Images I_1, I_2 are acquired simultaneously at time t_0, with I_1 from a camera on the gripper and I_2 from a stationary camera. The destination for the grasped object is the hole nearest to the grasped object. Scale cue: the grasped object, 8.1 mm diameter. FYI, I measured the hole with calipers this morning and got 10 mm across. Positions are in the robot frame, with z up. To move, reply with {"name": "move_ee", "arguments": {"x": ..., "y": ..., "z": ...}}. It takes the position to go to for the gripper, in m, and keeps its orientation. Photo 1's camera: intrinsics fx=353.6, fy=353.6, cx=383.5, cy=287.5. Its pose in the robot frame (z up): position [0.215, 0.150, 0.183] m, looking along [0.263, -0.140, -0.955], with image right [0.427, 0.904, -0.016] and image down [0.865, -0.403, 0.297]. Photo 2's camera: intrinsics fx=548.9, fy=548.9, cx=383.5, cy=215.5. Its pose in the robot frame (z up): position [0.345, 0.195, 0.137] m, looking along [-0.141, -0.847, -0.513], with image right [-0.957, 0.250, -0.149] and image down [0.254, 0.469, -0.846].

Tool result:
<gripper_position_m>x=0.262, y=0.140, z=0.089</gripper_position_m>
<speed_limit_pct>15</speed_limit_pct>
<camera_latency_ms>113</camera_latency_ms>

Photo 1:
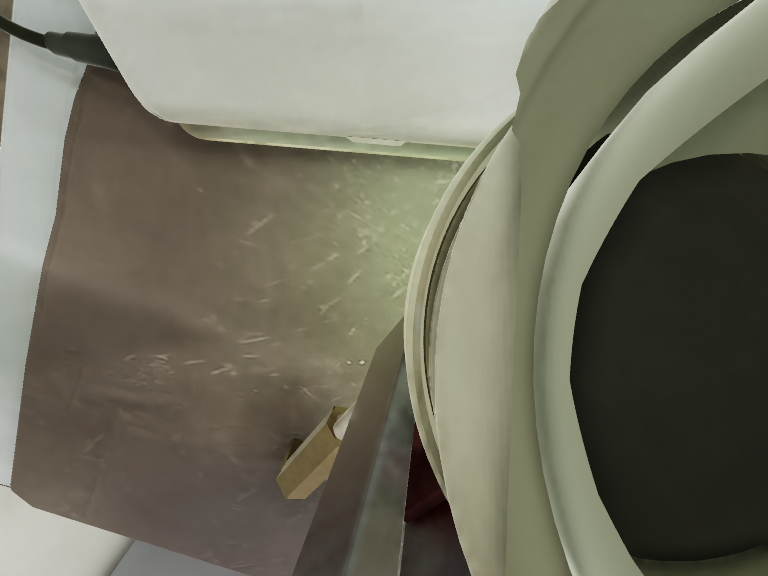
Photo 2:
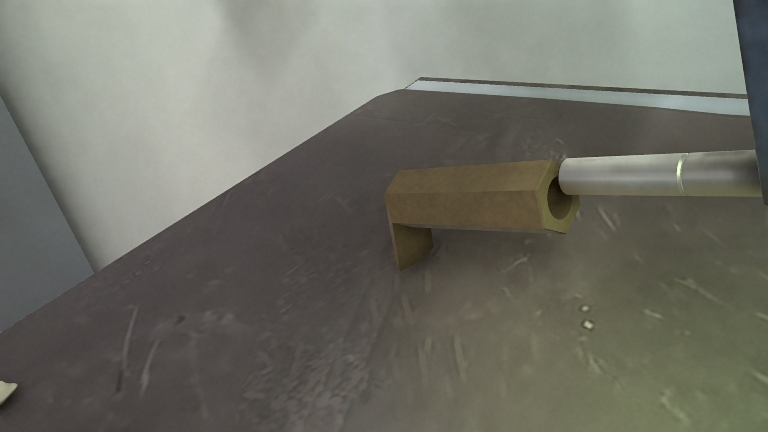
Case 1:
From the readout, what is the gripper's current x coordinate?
0.262 m
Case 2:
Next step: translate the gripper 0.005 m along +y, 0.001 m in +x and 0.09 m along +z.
{"name": "move_ee", "arguments": {"x": 0.263, "y": 0.145, "z": 0.179}}
